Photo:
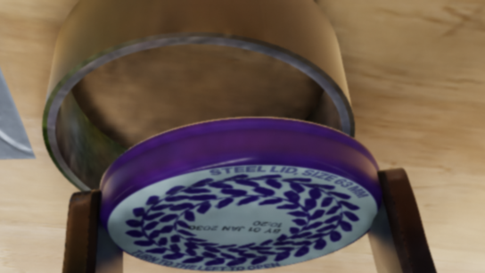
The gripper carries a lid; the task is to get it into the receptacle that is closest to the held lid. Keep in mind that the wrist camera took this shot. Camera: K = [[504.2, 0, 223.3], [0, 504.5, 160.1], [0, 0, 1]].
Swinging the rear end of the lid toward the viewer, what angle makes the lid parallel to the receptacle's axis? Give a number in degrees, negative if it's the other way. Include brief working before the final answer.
Leading end at (239, 194)
10 mm back along its center line: (242, 232)
If it were straight, that would be at (241, 230)
The difference has a component of 1.9 px away from the viewer
At about 2.0 px/mm, that's 1.9 / 2.0 = 1.0 mm
Its rear end leans asin(1.0 / 10) = 6° that way, so its leading end points toward the viewer
Final answer: +6

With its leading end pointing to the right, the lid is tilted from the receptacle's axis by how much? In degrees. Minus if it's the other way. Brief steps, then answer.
Leading end at (239, 194)
10 mm back along its center line: (242, 232)
If it were straight, that would be at (241, 230)
The difference has a component of 1.3 px to the right
At about 4.3 px/mm, that's 1.3 / 4.3 = 0.3 mm
Its rear end leans asin(0.3 / 10) = 2° that way, so its leading end points to the left
Final answer: -2

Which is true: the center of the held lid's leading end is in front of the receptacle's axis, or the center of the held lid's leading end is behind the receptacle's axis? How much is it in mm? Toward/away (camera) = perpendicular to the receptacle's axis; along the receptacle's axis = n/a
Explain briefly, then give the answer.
Leading end at (239, 194), receptacle at (200, 151)
Gap along the axis ≈ 17.3 mm
Pushed straight in, it lands at (237, 137)
Its miss has a component of 12.8 px toward the viewer
Scale that way ≈ 2.26 px/mm
Offset = 12.8 / 2.26 = 5.7 mm
Final answer: in front, 5.7 mm
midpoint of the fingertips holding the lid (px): (237, 168)
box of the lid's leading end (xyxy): [100, 115, 378, 243]
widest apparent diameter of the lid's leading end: 280 px
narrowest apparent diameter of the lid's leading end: 126 px
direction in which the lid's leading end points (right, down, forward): [-0.05, -0.87, 0.50]
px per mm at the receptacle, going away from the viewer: 2.2
